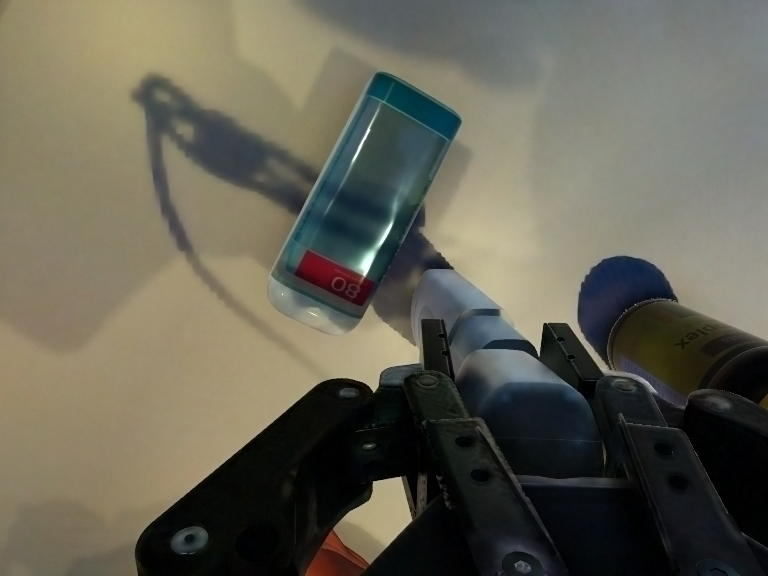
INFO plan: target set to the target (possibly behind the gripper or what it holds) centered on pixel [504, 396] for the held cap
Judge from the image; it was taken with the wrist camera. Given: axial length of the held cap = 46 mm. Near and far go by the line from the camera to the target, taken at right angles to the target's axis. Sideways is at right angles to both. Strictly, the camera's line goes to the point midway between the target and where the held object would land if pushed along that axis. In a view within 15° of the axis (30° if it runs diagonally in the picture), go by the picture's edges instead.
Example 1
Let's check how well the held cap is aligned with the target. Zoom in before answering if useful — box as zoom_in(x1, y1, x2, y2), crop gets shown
zoom_in(340, 230, 680, 570)
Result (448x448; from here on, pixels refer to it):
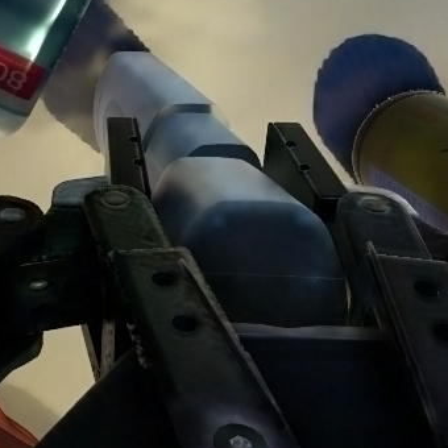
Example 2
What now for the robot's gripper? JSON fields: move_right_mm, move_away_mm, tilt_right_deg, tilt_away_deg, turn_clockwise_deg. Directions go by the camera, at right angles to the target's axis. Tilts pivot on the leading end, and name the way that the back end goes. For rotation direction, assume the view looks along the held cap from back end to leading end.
{"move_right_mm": 7.2, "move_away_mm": 6.3, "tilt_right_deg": 0, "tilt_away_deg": 14, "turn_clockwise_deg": 0}
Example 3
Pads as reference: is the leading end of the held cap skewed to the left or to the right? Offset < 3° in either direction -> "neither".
neither
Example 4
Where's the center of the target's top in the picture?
[216, 219]
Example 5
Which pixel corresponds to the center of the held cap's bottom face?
[206, 257]
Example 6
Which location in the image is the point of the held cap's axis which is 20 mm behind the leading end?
[224, 288]
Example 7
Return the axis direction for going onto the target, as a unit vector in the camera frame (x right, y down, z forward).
[-0.12, -0.24, 0.96]
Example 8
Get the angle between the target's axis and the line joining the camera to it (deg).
32
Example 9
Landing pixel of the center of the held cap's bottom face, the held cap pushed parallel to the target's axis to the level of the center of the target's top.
[179, 217]
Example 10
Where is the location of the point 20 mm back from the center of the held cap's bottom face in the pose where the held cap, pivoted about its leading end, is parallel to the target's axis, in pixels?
[239, 307]
